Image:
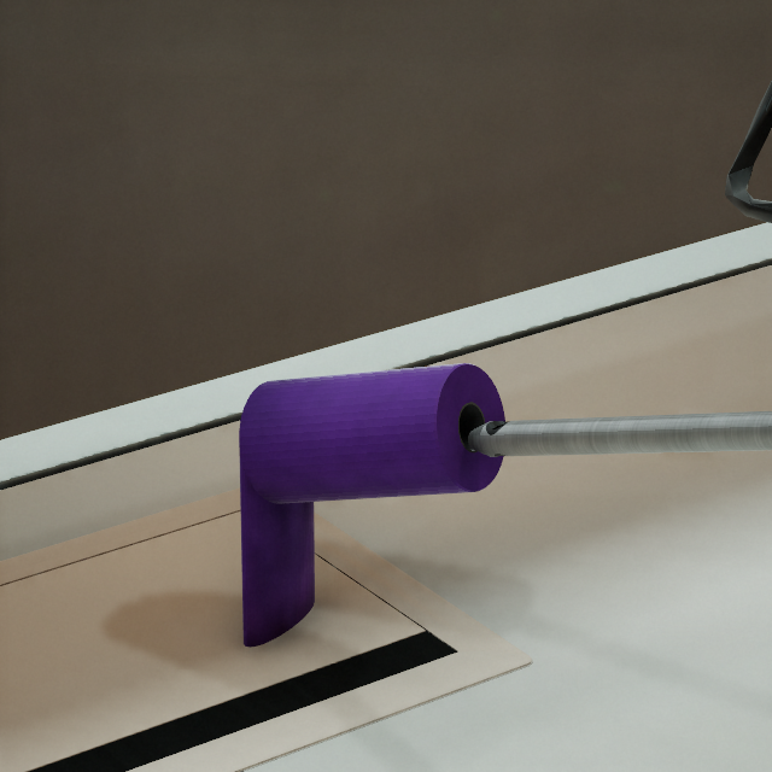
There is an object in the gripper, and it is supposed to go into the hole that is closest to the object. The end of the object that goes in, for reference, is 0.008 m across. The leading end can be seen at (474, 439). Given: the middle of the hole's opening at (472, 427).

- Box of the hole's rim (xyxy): [459, 404, 484, 450]
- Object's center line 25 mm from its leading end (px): (550, 437)
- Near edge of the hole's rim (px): (459, 428)
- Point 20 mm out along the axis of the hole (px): (547, 421)
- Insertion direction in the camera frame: [-0.82, 0.07, 0.57]
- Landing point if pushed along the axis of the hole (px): (470, 440)
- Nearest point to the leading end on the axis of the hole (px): (476, 427)

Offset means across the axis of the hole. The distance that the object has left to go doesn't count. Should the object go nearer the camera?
No

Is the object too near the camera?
Yes

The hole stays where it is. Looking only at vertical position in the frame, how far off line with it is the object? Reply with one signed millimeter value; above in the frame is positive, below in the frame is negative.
-2.8 mm

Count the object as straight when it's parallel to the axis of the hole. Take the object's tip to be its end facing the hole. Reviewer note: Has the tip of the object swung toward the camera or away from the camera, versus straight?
The tip has swung 15.1° away from the camera.

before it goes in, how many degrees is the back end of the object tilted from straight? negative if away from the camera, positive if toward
+15.1°

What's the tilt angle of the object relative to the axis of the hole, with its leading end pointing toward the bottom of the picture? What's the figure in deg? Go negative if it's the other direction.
-1.5

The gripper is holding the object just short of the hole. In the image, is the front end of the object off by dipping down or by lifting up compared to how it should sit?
up
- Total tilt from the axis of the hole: 15.2°
